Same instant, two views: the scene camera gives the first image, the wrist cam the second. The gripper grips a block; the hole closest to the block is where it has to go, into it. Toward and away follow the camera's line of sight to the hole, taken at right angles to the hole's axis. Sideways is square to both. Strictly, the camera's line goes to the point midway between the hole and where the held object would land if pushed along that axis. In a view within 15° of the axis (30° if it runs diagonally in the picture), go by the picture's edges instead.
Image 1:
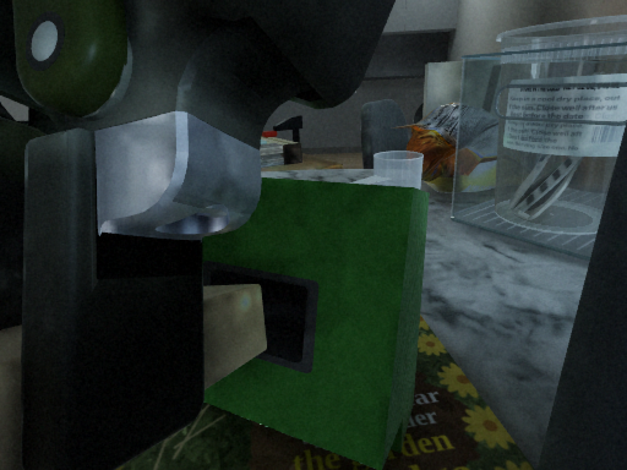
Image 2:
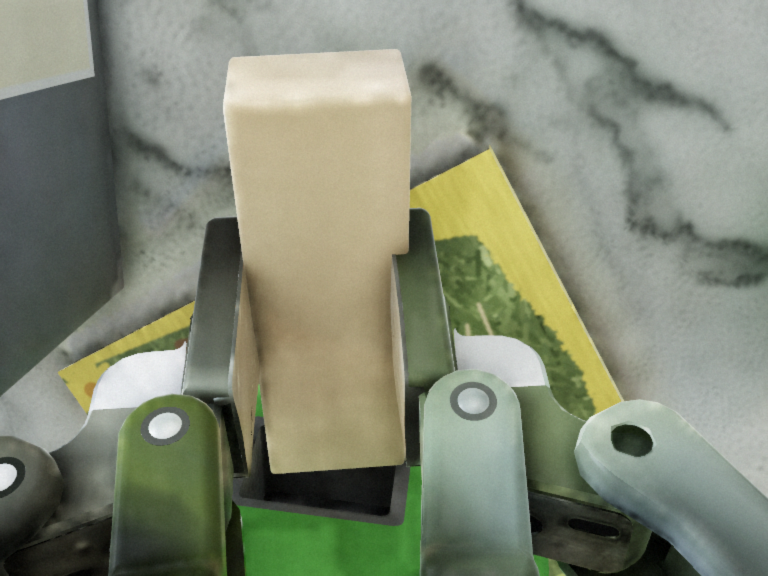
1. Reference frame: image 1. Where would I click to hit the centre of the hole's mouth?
[254, 313]
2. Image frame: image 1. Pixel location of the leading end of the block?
[219, 316]
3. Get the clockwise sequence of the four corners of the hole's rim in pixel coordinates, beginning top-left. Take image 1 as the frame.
[211, 268], [308, 287], [301, 364], [207, 336]
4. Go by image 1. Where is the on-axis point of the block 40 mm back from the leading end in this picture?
[45, 385]
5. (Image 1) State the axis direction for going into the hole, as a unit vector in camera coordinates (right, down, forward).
[0.42, -0.05, 0.91]
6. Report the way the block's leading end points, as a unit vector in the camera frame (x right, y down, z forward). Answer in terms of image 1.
[0.36, -0.03, 0.93]
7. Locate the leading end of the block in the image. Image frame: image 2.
[336, 440]
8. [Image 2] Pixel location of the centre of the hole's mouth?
[321, 467]
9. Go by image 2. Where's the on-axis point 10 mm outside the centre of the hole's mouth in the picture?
[321, 433]
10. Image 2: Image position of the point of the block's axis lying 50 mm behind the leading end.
[316, 226]
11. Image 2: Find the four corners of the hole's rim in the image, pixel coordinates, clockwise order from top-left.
[261, 423], [400, 440], [388, 516], [236, 496]
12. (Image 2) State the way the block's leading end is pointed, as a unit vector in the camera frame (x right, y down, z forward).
[0.03, 0.78, 0.63]
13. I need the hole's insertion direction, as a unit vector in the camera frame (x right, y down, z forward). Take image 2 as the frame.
[-0.04, 0.79, 0.61]
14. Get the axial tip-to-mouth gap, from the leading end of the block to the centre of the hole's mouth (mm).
10.0 mm
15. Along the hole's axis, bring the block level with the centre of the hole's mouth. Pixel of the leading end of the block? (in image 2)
[336, 474]
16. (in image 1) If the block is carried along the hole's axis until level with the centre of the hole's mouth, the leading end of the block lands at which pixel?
[244, 306]
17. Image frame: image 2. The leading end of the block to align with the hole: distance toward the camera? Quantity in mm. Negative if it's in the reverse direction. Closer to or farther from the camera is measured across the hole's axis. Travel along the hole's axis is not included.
-1.8
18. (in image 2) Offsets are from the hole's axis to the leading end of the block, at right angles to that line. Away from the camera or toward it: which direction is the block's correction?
Away from the camera.
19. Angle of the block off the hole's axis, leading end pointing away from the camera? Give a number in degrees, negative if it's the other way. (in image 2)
1
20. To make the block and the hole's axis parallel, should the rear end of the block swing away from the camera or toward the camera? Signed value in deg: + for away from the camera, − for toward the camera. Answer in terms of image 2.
1
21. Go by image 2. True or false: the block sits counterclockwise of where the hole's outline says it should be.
True.
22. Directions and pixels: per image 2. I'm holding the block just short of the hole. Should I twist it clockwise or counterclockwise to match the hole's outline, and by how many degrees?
Clockwise, 12 degrees.
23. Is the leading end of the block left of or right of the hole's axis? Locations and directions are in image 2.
Right
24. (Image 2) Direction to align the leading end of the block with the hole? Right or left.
Left
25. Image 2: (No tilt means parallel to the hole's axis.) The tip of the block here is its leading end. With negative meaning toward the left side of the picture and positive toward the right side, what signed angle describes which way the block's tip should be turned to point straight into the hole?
-4°
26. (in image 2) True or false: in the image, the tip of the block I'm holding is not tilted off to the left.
True
